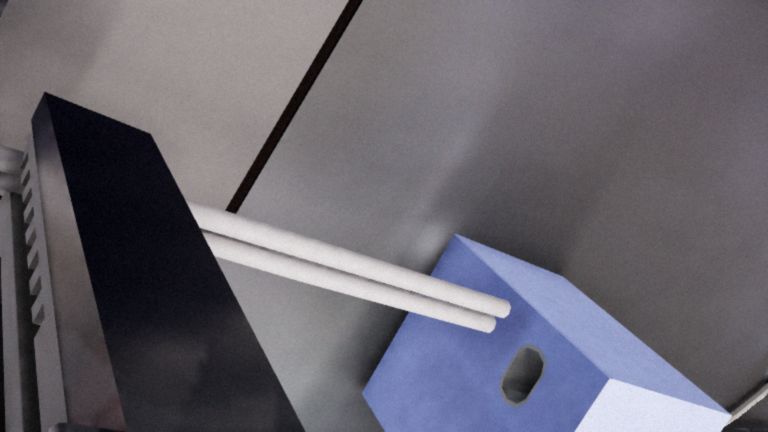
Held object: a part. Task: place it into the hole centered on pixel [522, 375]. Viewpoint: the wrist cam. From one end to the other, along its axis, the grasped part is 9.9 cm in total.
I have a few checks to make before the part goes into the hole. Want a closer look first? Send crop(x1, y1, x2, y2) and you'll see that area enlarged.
crop(340, 160, 610, 430)
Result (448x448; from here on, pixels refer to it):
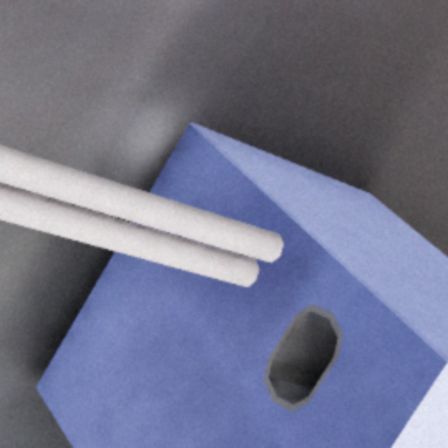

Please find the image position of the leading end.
(263, 260)

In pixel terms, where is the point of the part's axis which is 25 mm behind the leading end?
(71, 203)

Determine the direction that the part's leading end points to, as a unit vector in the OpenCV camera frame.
[0.77, 0.28, 0.58]

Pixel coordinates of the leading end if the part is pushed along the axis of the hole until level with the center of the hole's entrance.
(311, 276)

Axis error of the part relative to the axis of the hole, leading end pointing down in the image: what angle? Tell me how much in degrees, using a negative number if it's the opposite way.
-1

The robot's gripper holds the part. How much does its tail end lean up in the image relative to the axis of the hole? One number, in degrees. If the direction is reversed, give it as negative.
-1

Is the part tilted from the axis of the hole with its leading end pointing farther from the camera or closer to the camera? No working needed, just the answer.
Farther

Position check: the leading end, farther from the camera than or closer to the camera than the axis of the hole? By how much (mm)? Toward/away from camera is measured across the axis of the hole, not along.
Farther, 2 mm

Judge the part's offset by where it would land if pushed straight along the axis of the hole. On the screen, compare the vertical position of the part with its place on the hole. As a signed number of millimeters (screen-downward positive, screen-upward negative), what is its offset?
-8 mm

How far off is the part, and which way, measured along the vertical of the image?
8 mm toward the top

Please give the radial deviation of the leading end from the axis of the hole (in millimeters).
8 mm
